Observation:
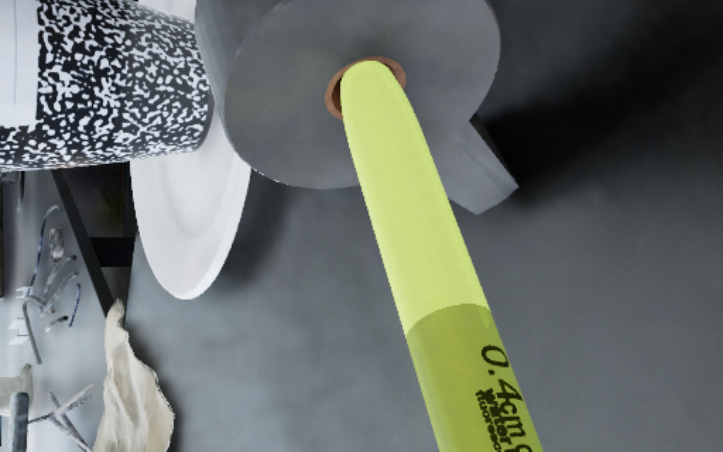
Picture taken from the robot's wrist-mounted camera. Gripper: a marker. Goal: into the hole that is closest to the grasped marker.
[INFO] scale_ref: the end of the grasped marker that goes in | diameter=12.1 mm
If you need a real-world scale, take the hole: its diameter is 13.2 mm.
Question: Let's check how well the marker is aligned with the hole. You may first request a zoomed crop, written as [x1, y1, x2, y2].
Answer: [270, 0, 660, 390]
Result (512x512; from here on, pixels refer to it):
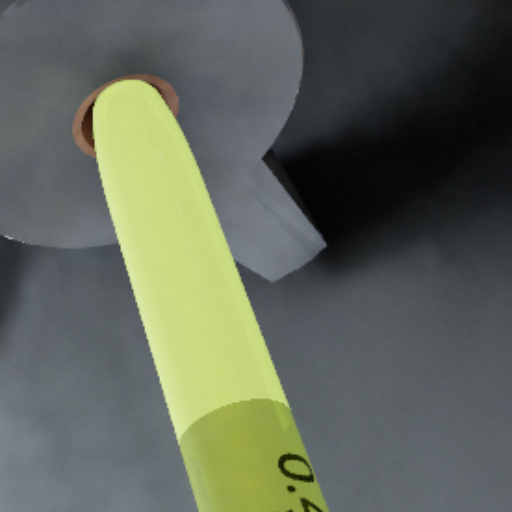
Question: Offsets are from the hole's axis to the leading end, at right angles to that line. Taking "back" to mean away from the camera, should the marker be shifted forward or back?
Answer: back
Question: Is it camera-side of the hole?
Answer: Yes.
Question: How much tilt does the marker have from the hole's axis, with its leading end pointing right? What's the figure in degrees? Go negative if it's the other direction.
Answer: 5
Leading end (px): (124, 101)
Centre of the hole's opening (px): (126, 118)
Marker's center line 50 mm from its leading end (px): (232, 422)
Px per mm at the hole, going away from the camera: 5.0
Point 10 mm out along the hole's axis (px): (149, 167)
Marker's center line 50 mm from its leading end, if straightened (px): (269, 407)
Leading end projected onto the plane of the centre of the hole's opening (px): (113, 78)
